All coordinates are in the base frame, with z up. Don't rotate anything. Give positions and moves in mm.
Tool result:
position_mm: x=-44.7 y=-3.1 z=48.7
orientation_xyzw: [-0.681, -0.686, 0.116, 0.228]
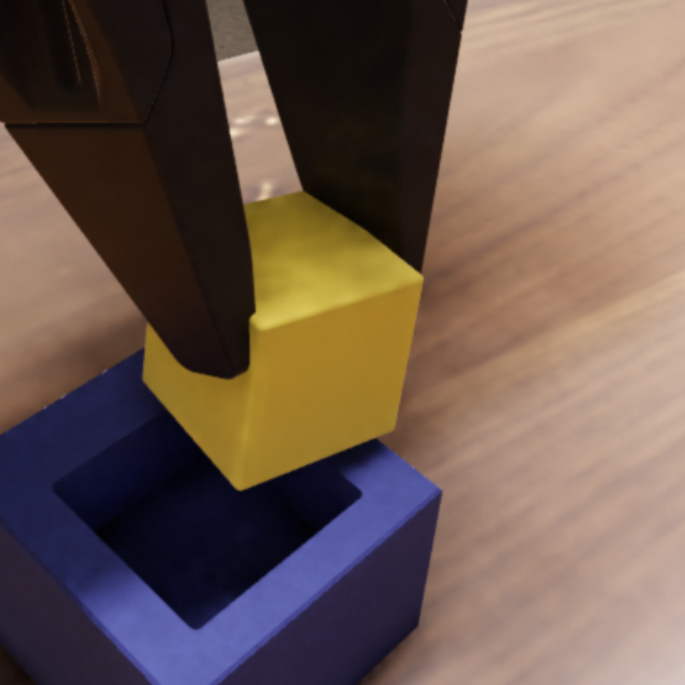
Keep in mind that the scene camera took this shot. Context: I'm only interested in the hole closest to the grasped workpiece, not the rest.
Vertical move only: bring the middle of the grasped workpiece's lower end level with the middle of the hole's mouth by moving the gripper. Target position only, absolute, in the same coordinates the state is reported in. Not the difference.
x=-44.7 y=-3.1 z=45.7
